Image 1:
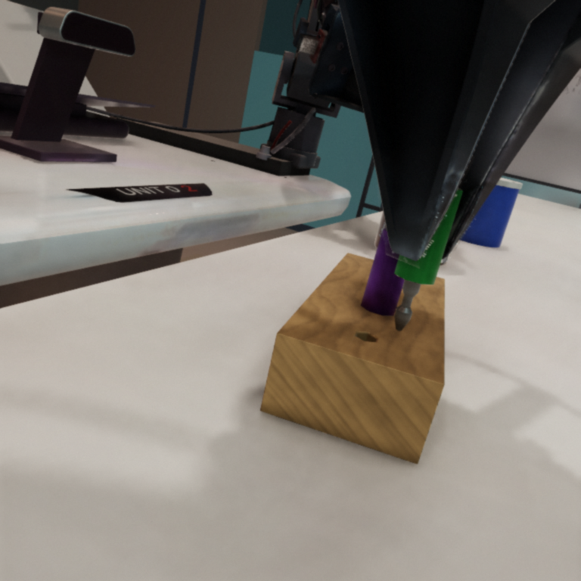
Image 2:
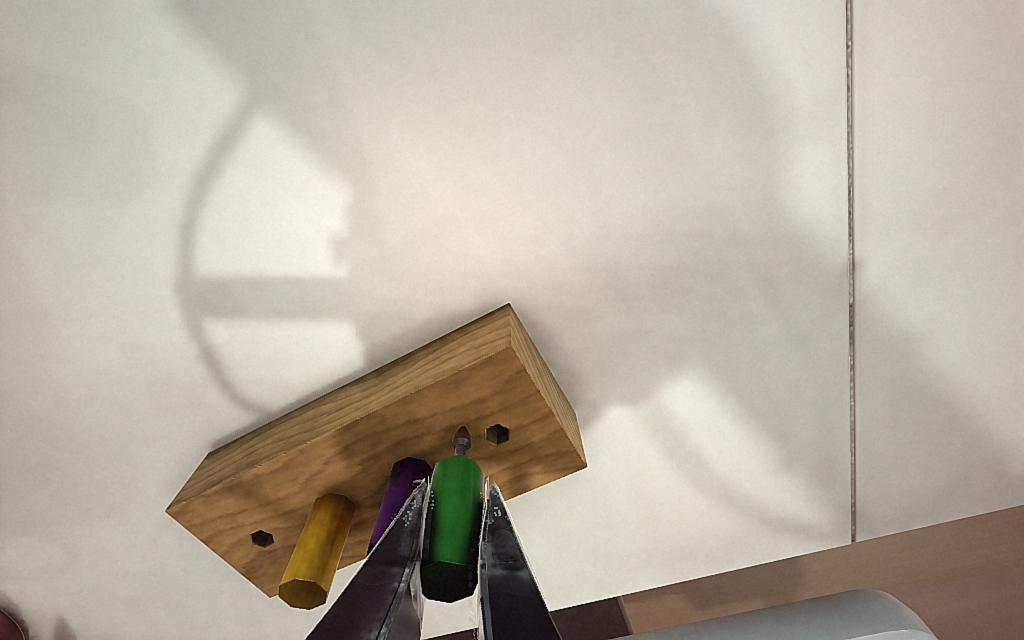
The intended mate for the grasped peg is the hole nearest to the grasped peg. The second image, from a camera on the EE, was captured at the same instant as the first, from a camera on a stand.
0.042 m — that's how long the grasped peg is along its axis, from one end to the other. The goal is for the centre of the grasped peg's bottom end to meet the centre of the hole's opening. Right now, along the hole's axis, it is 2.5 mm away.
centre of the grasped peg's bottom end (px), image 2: (463, 428)
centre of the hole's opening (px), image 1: (366, 336)
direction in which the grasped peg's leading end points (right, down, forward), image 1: [-0.21, 0.93, 0.30]
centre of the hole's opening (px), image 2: (497, 435)
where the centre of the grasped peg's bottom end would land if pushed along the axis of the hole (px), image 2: (463, 421)
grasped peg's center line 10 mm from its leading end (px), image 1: (408, 297)
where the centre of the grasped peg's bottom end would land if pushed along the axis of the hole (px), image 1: (396, 338)
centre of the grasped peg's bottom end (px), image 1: (398, 330)
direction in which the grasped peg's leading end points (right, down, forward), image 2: [-0.01, -0.45, 0.89]
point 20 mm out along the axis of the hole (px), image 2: (497, 493)
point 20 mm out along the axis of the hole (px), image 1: (385, 269)
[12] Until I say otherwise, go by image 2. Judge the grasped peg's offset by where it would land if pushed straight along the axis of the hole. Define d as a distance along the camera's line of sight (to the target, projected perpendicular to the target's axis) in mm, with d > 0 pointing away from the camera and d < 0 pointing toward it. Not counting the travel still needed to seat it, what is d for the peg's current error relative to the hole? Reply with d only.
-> -3.9
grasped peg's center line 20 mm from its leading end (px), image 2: (456, 488)
